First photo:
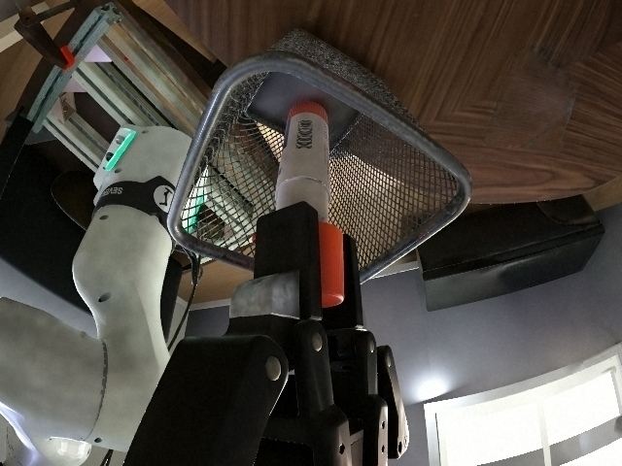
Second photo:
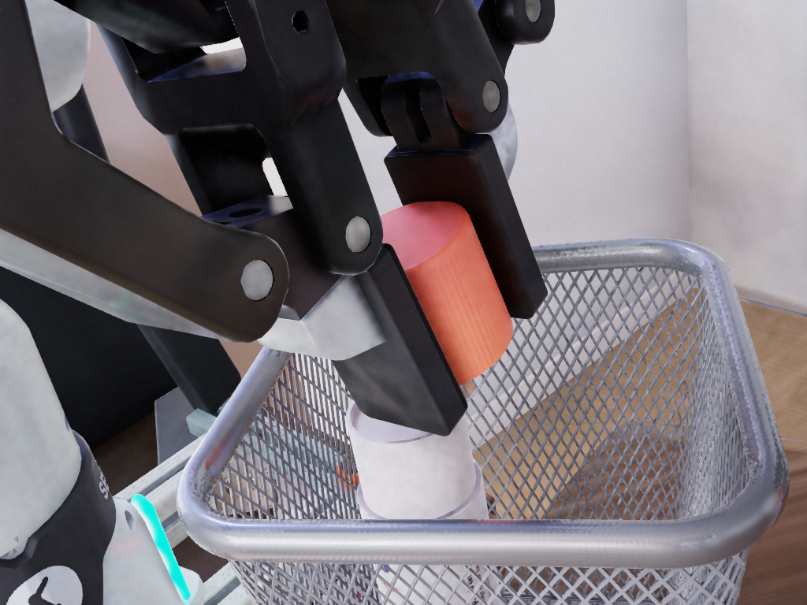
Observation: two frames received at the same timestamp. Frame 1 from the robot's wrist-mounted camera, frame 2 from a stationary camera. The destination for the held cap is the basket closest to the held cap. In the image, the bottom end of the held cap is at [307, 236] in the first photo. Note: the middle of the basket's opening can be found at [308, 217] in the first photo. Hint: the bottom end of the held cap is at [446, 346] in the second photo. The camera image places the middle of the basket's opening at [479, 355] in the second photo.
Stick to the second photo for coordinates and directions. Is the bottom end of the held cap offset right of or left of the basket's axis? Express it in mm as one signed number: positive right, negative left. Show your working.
Leading end at [446, 346], basket at [479, 355]
Gap along the axis ≈ 4.1 mm
Pushed straight in, it lands at [449, 364]
Its miss has a component of 31.1 px left
Scale that way ≈ 5.13 px/mm
Offset = 31.1 / 5.13 = 6.1 mm
Final answer: -6.1
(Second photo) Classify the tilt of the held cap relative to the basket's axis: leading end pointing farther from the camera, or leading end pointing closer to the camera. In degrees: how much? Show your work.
If it were straight, the held cap would be seen about 59° from end-on
It's seen about 56° from end-on
Its tail end leans 59 - 56 = 3° closer to the camera, so its leading end points farther from the camera
Final answer: farther, 3°
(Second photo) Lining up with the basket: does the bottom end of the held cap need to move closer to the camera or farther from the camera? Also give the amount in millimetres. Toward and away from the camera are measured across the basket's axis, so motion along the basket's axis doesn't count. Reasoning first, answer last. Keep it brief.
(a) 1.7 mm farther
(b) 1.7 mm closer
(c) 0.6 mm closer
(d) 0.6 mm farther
The second photo: leading end at [446, 346], basket at [479, 355]
The first photo: leading end at [307, 236], basket at [308, 217]
Let g be the gap along the axis, d the offset away from the second photo's camera, and s the offset to the right in the second photo
s ≈ -6.1 mm
In the second photo it looks 2.6 mm out along the axis: 0.85 g + 0.53 d + 0.01 s = 2.6
In the first photo it looks -0.3 mm across the axis (right is positive): -0.95 d + 0.31 s = -0.3
Solving: g = 4.2 mm, d = -1.7 mm
Final answer: a
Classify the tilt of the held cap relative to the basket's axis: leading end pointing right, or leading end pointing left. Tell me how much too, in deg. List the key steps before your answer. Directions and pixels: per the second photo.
Leading end at [446, 346]
20 mm back along its center line: [408, 262]
If it were straight, that would be at [430, 253]
The difference has a component of 22.9 px left
At about 5.52 px/mm, that's 22.9 / 5.52 = 4.1 mm
Its tail end leans asin(4.1 / 20) = 12° that way, so its leading end points right
Final answer: right, 12°
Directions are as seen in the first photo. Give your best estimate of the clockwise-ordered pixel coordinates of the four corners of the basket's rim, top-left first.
[245, 52], [475, 191], [337, 293], [170, 241]
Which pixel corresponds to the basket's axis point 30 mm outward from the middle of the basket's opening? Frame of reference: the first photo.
[307, 288]
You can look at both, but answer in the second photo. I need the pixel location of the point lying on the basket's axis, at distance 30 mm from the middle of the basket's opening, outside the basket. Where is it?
[458, 215]
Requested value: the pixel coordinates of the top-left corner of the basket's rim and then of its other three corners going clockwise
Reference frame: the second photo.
[324, 266], [699, 239], [770, 522], [173, 517]
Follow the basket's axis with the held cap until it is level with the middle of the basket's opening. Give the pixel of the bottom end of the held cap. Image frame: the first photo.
[307, 228]
